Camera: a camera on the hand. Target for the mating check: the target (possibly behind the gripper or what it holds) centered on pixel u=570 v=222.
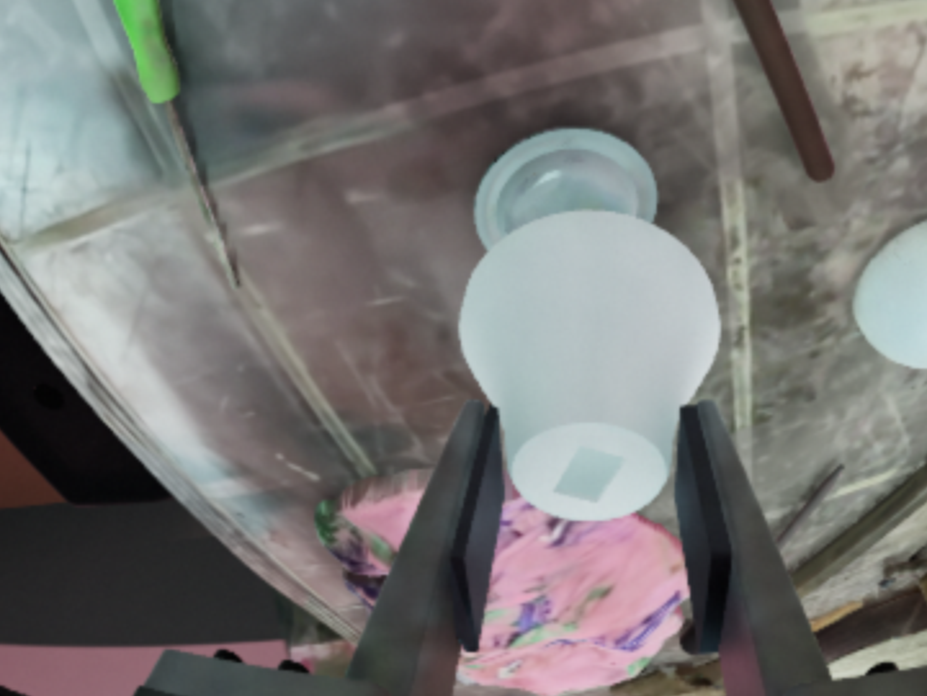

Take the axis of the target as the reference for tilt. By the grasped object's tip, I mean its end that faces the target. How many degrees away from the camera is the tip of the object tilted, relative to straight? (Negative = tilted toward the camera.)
7°

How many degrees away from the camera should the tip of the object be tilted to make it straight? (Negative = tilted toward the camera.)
-7°

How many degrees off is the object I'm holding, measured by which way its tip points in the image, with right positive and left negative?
8°

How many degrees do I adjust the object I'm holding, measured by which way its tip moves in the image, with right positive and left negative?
-8°

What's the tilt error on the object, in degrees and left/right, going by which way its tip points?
8° right
